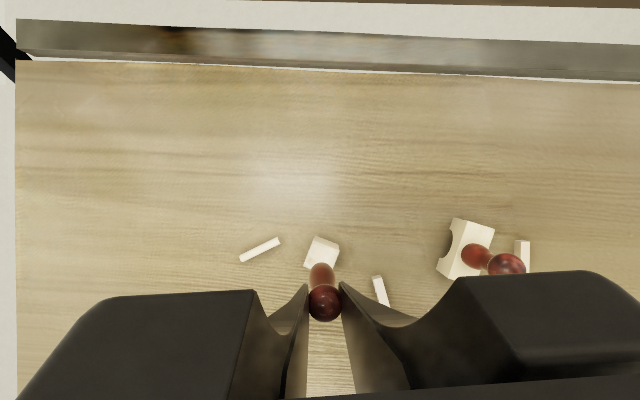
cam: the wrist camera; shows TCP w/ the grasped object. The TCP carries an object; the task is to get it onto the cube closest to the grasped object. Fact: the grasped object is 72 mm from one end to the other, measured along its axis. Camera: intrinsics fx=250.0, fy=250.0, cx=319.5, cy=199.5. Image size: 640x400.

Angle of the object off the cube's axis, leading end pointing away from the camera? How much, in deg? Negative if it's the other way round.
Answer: 5.8

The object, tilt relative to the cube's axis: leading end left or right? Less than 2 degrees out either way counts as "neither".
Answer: left

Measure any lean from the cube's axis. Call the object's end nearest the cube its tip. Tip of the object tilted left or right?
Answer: Left

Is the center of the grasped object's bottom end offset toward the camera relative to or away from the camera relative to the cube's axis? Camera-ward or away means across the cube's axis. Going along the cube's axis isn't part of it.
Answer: toward

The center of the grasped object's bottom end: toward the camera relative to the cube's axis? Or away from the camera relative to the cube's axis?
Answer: toward

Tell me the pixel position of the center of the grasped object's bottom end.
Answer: (321, 273)

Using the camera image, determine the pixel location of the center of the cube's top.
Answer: (321, 259)

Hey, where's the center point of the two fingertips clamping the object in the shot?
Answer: (322, 288)

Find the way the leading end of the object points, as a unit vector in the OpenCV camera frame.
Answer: [-0.03, 0.05, 1.00]

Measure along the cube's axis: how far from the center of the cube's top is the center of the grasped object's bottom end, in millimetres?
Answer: Can't tell exactly at this size: roughly 58 to 86 mm. A closer look would help.

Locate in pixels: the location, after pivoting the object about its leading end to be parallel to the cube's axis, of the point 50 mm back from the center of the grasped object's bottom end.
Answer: (319, 303)

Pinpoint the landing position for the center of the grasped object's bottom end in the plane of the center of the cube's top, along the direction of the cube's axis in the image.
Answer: (322, 252)
